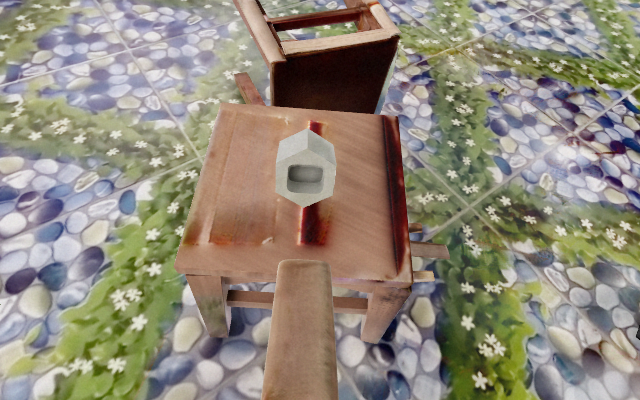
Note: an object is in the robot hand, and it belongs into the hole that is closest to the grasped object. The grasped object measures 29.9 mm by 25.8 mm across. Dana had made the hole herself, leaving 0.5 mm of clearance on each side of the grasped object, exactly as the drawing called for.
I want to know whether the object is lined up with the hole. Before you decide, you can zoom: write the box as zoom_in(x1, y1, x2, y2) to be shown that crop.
zoom_in(160, 80, 480, 400)
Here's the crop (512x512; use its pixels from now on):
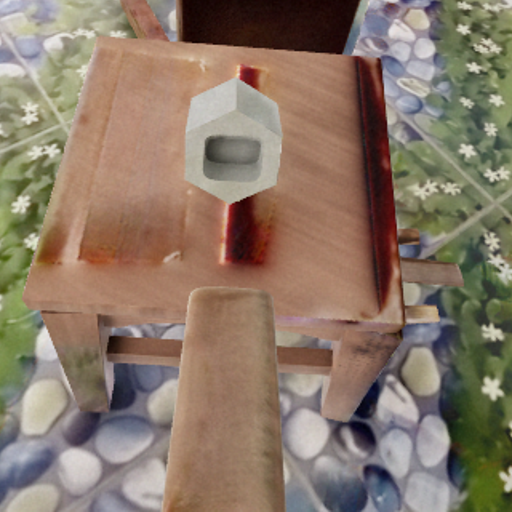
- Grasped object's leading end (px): [230, 309]
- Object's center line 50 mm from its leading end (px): [226, 435]
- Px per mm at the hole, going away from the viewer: 1.7
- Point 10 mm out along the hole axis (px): [232, 168]
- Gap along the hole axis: 103.5 mm
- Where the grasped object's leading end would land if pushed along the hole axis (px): [232, 168]
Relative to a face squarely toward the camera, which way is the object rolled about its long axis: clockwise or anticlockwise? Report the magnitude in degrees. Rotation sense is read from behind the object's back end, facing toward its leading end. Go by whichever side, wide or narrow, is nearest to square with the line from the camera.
Clockwise, 1.7°
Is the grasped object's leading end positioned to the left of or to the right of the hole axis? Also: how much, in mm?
0.0 mm
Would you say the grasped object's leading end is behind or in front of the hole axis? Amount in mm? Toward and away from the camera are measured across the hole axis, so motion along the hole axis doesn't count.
Behind, 5.6 mm
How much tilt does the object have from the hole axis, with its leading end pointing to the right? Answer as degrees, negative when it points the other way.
+0.8
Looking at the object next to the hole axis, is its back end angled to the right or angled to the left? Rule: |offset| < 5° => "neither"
neither
